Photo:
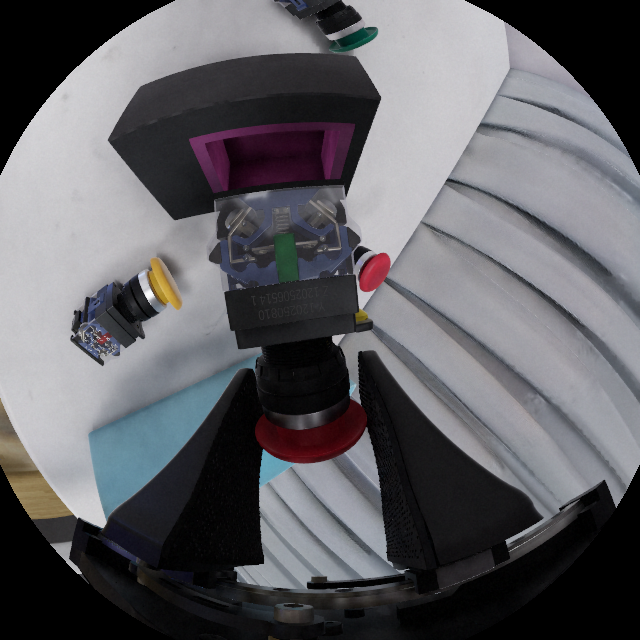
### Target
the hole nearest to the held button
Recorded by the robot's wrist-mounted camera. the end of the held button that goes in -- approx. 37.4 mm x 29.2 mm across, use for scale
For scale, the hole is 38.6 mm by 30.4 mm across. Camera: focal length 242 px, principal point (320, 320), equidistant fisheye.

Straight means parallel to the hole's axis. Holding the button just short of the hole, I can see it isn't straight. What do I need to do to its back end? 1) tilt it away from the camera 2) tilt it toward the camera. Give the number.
2
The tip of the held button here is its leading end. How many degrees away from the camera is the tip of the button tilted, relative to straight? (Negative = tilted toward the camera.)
-17°
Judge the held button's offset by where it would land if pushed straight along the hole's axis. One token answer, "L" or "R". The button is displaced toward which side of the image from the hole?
R
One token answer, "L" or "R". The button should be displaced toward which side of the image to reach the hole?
L
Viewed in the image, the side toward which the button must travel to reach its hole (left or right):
Left
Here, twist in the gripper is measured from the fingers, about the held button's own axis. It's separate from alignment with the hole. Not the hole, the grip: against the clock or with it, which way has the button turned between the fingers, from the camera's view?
with
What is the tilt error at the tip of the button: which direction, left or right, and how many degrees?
Left, 2°
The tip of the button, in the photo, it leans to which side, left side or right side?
left
